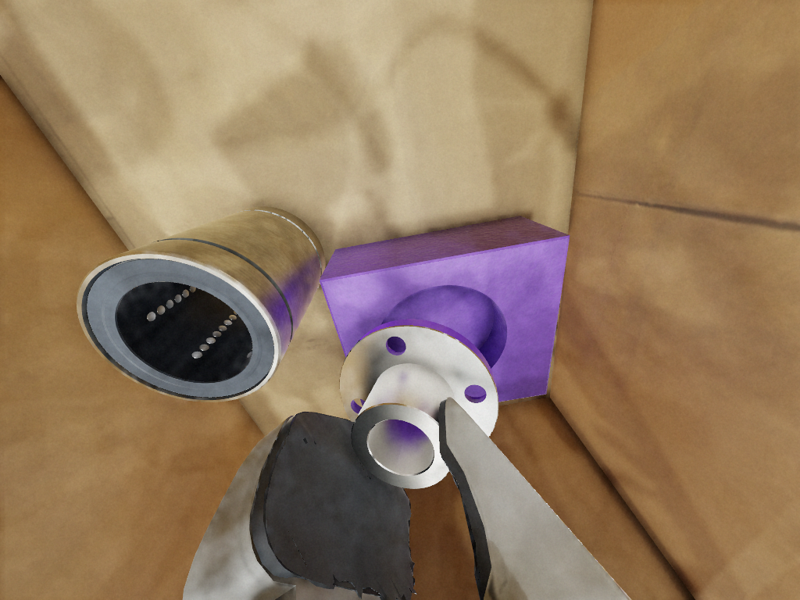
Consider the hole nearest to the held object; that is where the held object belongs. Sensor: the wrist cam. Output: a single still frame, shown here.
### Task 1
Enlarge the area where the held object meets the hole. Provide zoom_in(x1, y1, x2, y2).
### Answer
zoom_in(230, 210, 560, 540)
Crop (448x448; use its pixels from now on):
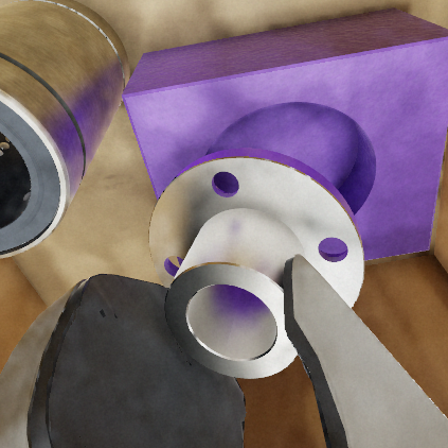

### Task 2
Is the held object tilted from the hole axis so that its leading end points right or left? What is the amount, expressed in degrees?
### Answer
Right, 14°
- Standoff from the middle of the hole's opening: 25.8 mm
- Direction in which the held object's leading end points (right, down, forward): [0.23, -0.28, 0.93]
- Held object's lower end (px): [253, 244]
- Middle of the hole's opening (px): [287, 183]

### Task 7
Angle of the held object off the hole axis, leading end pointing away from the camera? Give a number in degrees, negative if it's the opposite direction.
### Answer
15

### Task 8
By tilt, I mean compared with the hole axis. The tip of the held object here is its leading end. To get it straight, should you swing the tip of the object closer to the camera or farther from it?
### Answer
closer
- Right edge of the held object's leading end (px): [360, 236]

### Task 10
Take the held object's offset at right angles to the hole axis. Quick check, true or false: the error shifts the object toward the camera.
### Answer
True
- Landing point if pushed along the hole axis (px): [244, 184]
